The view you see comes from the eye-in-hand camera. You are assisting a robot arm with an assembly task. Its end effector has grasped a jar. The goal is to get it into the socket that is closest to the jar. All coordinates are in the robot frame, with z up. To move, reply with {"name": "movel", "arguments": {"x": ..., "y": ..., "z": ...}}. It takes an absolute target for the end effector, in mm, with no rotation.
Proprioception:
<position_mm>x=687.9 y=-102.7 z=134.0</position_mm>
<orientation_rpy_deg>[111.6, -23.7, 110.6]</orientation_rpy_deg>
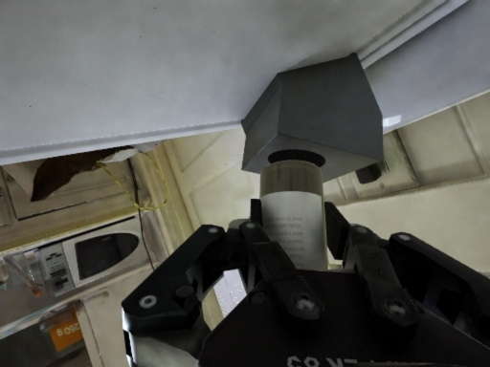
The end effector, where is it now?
x=687.9 y=-102.7 z=134.0

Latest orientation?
[111.6, -23.7, 110.6]
